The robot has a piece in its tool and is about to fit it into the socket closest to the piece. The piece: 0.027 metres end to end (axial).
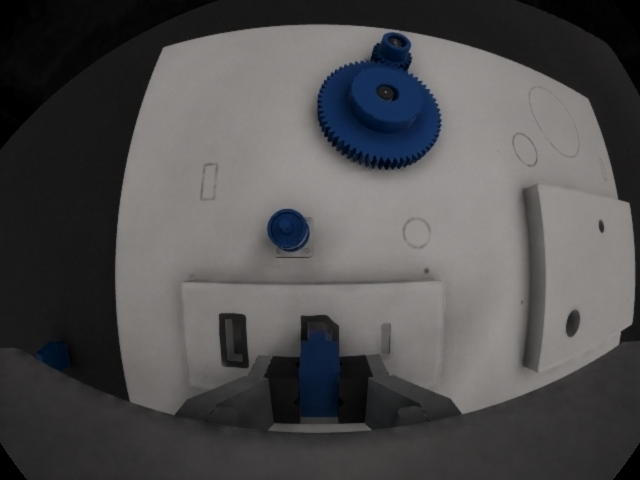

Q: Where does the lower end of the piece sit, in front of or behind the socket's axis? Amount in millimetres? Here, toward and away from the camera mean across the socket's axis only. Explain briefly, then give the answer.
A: Leading end at [319, 347], socket at [319, 343]
Gap along the axis ≈ 5.6 mm
Pushed straight in, it lands at [319, 343]
Its miss has a component of 0.2 px away from the viewer
Scale that way ≈ 2.27 px/mm
Offset = 0.2 / 2.27 = 0.1 mm
Answer: 0.1 mm behind

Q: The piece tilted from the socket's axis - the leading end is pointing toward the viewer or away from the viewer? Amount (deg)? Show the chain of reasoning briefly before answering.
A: Leading end at [319, 347]
20 mm back along its center line: [319, 382]
If it were straight, that would be at [319, 366]
The difference has a component of 17.6 px away from the viewer
At about 2.73 px/mm, that's 17.6 / 2.73 = 6.4 mm
Its rear end leans asin(6.4 / 20) = 19° that way, so its leading end points toward the viewer
Answer: 19° toward
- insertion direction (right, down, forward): [-0.01, 0.10, 0.99]
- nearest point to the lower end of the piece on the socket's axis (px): [320, 347]
